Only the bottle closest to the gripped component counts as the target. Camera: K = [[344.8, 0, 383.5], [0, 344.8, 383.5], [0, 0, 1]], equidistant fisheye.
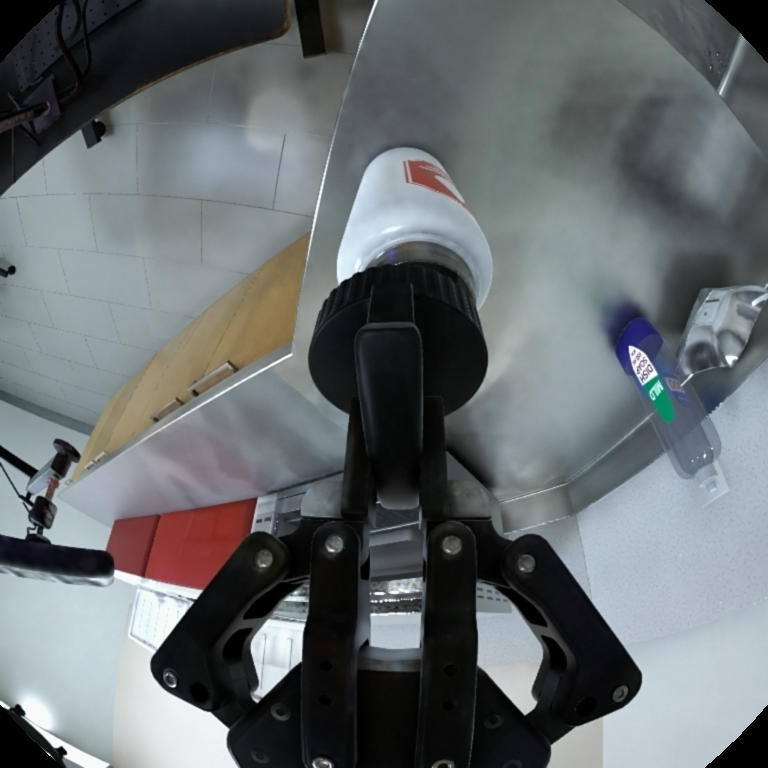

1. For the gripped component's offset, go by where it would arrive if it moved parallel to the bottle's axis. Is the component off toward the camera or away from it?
toward
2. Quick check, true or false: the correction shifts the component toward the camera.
False
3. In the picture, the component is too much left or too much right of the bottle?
Too much left
